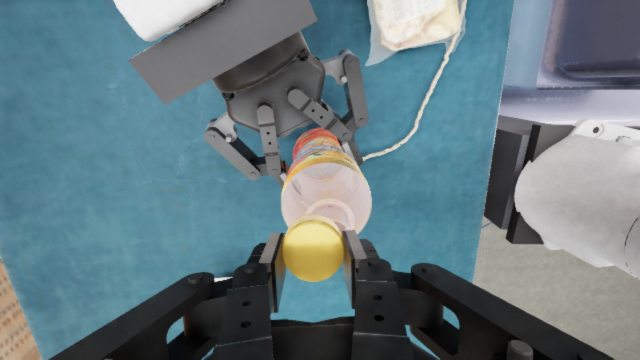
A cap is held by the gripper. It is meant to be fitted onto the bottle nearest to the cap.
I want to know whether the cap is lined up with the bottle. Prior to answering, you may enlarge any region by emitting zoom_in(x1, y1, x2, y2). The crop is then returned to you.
zoom_in(250, 160, 390, 300)
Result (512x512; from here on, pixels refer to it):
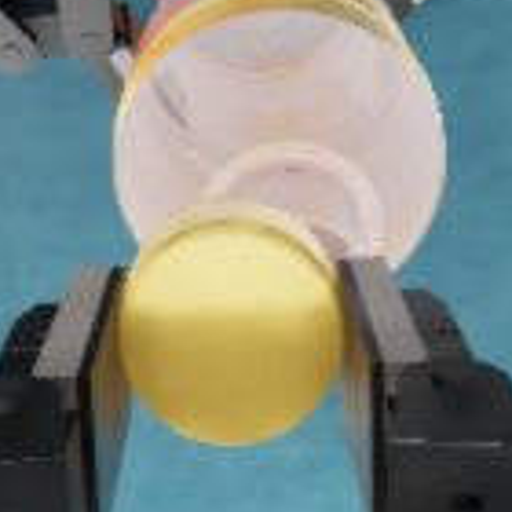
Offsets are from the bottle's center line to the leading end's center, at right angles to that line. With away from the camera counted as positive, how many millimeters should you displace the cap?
2.8 mm
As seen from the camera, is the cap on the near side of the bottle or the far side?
near
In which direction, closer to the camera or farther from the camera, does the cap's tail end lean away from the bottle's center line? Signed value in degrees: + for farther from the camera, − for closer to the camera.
-16
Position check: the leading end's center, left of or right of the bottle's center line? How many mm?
9.6 mm left
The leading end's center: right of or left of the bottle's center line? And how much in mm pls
9.6 mm left
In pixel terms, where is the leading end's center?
(231, 298)
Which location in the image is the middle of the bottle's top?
(295, 288)
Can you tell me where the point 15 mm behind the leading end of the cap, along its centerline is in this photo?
(232, 325)
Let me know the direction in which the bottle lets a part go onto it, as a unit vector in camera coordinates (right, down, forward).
[-0.02, -0.31, 0.95]
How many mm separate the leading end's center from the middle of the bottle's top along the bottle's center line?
7.3 mm
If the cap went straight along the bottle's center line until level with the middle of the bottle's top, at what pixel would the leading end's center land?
(231, 275)
